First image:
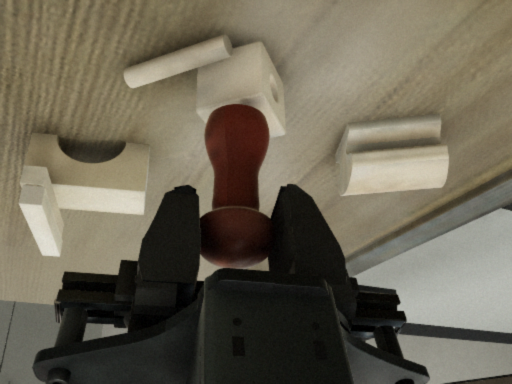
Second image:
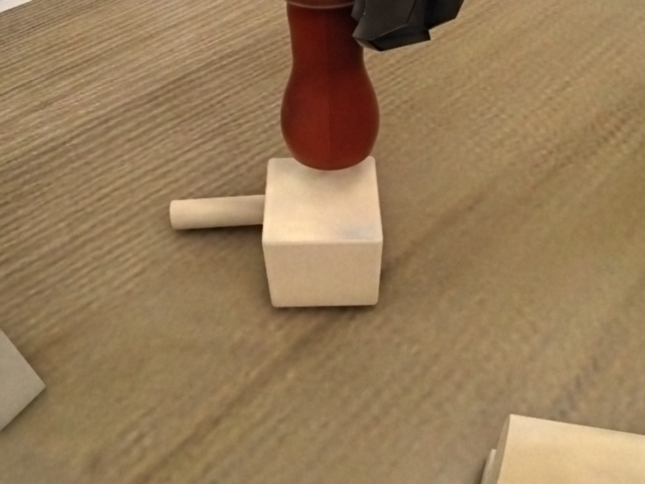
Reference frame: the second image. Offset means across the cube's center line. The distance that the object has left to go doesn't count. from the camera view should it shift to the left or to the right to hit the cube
to the left

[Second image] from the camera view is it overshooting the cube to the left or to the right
to the right

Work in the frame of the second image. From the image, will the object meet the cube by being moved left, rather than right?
Yes

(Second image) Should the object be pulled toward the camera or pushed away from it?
pulled

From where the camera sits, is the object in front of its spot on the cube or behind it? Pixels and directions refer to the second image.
behind
